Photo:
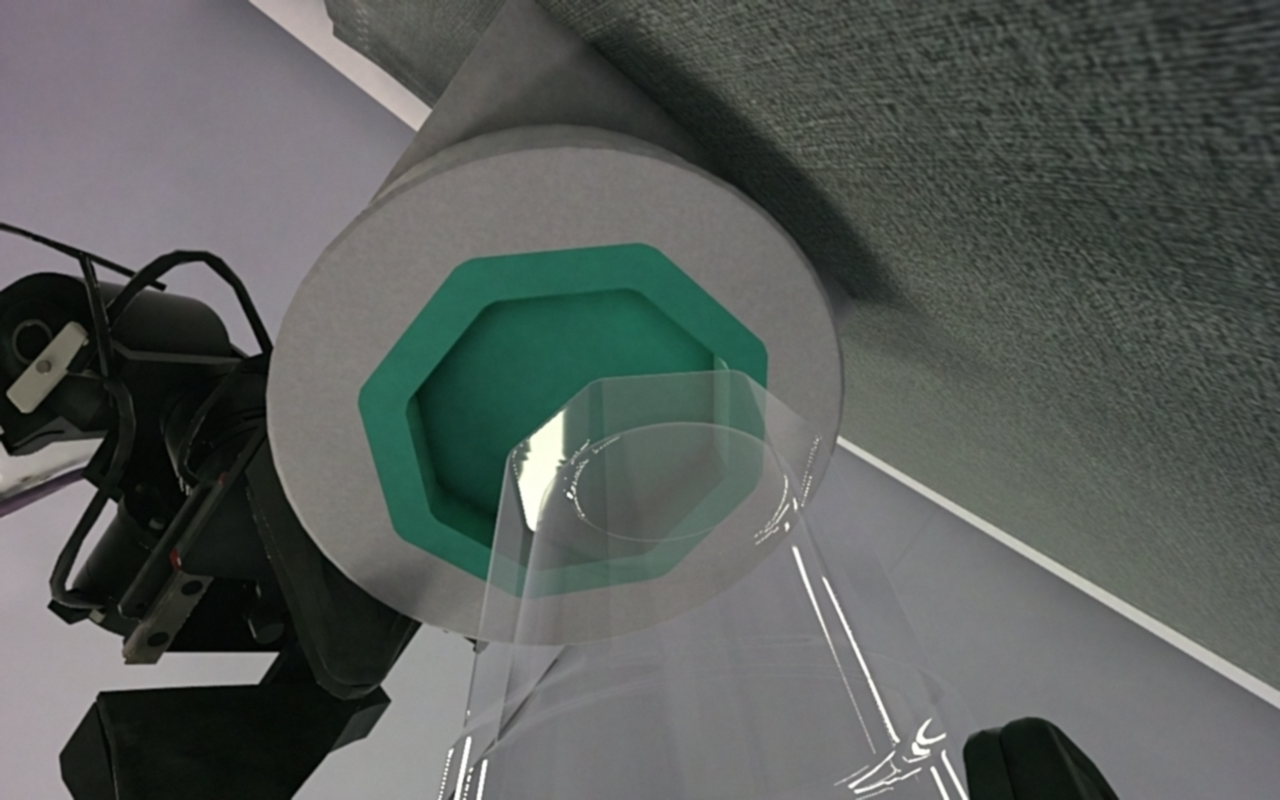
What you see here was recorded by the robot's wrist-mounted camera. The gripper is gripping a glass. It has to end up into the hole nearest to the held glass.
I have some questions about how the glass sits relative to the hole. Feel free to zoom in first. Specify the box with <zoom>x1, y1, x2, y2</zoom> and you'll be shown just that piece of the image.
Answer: <zoom>240, 0, 1030, 790</zoom>
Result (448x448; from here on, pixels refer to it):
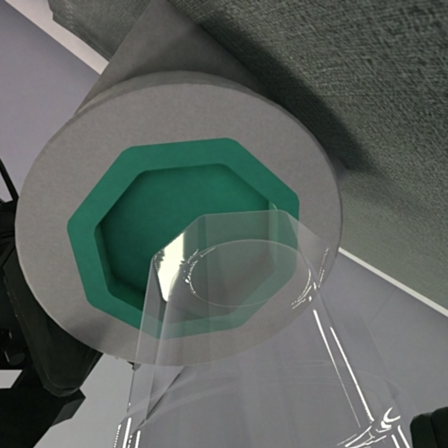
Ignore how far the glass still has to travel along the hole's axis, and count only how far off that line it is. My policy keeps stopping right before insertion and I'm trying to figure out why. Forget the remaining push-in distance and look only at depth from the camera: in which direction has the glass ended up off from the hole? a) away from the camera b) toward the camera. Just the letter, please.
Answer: a
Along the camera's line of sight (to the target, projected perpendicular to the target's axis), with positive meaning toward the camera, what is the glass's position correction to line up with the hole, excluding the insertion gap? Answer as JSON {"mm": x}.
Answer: {"mm": 7.8}
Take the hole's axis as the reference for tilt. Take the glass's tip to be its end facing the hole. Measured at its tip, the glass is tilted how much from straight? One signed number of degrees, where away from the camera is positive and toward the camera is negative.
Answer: -15°
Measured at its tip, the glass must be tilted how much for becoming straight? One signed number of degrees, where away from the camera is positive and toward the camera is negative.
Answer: +15°
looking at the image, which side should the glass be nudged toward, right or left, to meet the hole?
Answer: left
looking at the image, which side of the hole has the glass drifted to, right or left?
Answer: right
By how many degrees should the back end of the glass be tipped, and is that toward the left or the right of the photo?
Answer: 8°, toward the right.
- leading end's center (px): (240, 273)
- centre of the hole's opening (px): (191, 251)
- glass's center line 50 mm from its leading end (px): (261, 417)
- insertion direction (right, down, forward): [-0.17, -0.45, 0.88]
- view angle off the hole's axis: 31°
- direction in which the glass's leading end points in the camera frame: [-0.09, -0.69, 0.72]
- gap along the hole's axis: 11.8 mm
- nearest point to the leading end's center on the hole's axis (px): (194, 268)
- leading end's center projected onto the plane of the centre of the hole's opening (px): (234, 257)
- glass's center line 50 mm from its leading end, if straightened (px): (282, 386)
